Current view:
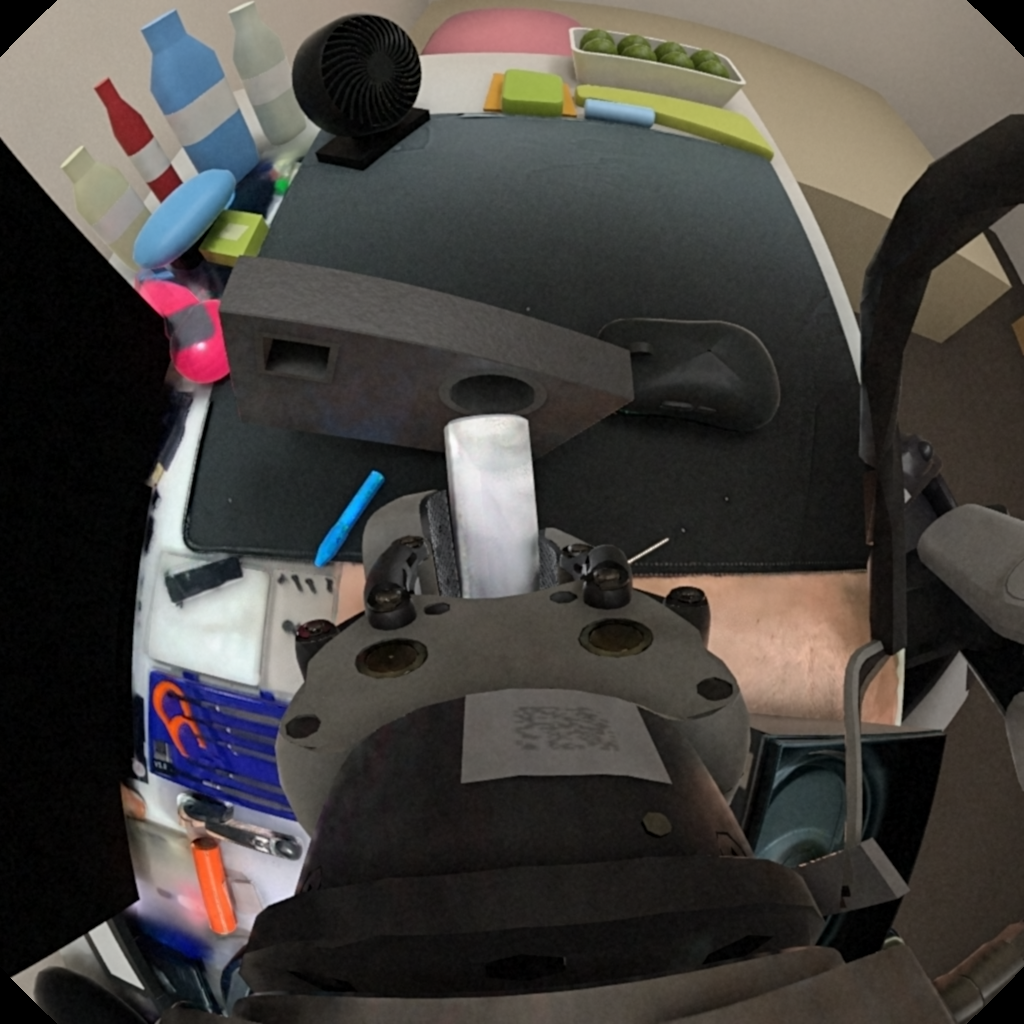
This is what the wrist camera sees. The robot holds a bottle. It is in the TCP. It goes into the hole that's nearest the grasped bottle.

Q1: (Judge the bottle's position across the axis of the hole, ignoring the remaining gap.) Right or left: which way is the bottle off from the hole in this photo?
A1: It's off to the left.
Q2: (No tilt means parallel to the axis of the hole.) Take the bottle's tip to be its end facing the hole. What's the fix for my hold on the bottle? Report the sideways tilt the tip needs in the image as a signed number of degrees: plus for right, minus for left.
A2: 7°
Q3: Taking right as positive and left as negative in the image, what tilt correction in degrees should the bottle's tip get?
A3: 7°
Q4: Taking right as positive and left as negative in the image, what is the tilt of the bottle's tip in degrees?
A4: -7°
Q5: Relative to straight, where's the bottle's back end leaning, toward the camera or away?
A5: It's leaning away from the camera.
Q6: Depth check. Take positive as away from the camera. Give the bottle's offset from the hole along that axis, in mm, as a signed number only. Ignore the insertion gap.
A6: +1.8
